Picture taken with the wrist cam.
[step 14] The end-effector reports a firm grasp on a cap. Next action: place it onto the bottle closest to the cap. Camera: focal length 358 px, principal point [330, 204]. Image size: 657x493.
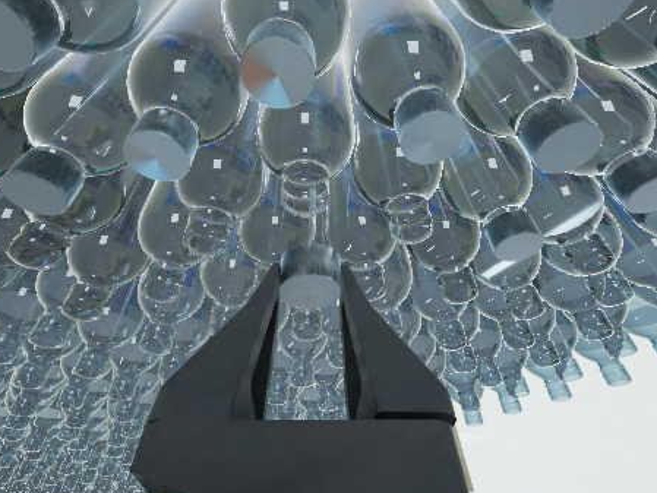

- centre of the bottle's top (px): [304, 201]
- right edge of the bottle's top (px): [328, 201]
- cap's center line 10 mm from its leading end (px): [310, 279]
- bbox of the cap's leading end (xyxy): [281, 242, 340, 278]
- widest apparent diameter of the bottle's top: 48 px
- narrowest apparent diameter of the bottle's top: 34 px
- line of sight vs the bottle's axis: 45°
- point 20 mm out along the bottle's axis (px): [303, 230]
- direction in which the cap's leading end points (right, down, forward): [-0.02, -0.71, 0.71]
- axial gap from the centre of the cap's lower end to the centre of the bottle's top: 31.3 mm
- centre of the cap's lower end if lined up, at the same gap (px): [303, 249]
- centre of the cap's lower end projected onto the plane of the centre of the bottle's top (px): [311, 213]
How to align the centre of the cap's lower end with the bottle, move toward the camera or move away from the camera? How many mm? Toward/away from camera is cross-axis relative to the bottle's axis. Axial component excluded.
toward, 8.9 mm
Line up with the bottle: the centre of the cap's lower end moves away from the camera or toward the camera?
toward
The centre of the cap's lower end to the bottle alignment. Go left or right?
left
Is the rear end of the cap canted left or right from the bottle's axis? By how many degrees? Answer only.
left, 1°
